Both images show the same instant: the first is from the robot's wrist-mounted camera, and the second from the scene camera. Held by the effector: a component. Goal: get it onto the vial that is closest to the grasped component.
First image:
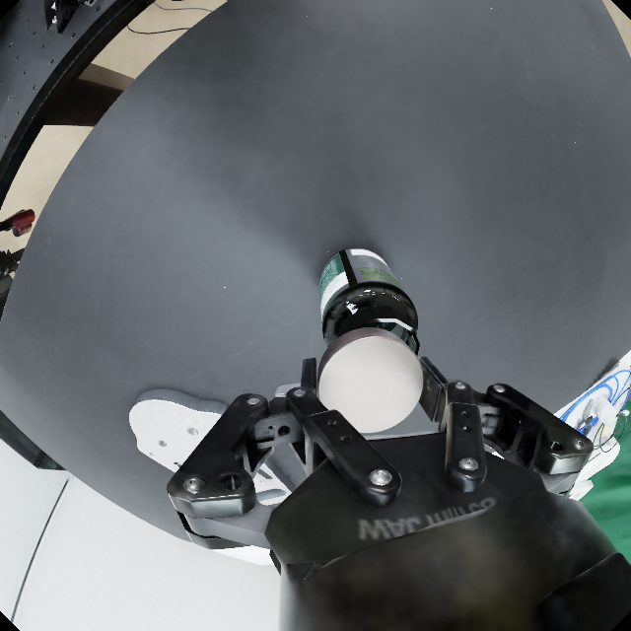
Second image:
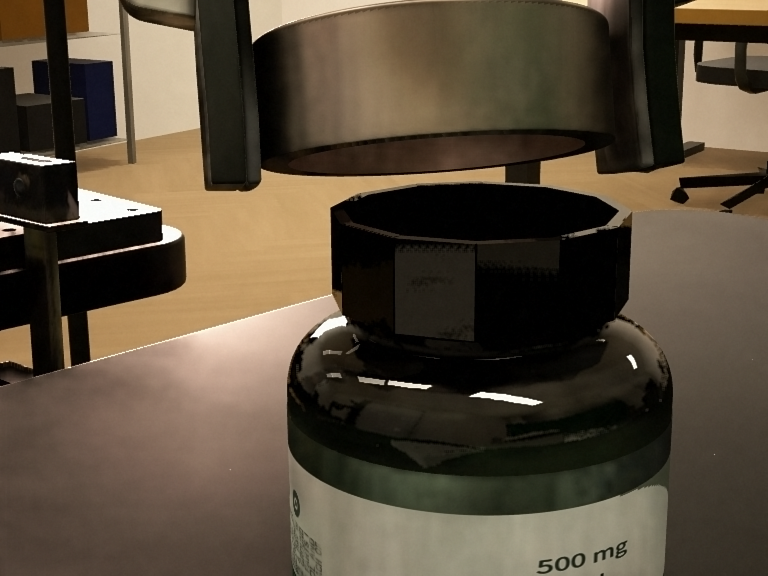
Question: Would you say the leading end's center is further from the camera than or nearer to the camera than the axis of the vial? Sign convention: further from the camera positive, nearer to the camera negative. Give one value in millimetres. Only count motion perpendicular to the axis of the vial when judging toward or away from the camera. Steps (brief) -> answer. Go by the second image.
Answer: The second image: leading end at [436, 156], vial at [479, 208]
The first image: leading end at [366, 374], vial at [379, 354]
Let g be the gap along the axis, d the offset away from the second image's camera, and s the offset to the right in the second image
s ≈ -6.9 mm
In the second image it looks 8.0 mm out along the axis: 0.98 g + 0.21 d = 8.0
In the first image it looks 8.3 mm out along the axis: 0.62 g - 0.64 d + 0.45 s = 8.3
Solving: g = 9.9 mm, d = -8.2 mm
Final answer: -8.2
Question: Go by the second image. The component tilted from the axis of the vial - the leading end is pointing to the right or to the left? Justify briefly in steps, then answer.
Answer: Leading end at [436, 156]
10 mm back along its center line: [431, 90]
If it were straight, that would be at [436, 90]
The difference has a component of 4.9 px to the left
At about 6.59 px/mm, that's 4.9 / 6.59 = 0.7 mm
Its back end leans asin(0.7 / 10) = 4° that way, so its leading end points to the right
Final answer: right
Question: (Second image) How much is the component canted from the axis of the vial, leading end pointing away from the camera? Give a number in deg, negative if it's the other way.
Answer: -16
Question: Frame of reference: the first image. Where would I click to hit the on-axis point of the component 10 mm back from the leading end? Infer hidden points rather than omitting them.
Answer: [369, 382]
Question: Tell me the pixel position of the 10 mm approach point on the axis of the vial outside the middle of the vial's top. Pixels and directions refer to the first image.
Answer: [383, 365]
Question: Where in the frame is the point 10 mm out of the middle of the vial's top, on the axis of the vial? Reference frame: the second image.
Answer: [480, 146]
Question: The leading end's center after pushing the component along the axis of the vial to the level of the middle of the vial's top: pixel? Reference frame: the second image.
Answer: [435, 219]
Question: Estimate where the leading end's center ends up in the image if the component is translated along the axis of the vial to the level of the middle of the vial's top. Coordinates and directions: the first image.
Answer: [364, 363]
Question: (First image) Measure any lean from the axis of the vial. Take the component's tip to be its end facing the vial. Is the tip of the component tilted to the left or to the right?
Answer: The tip is tilted to the left.
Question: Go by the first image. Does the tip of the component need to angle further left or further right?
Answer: Further right
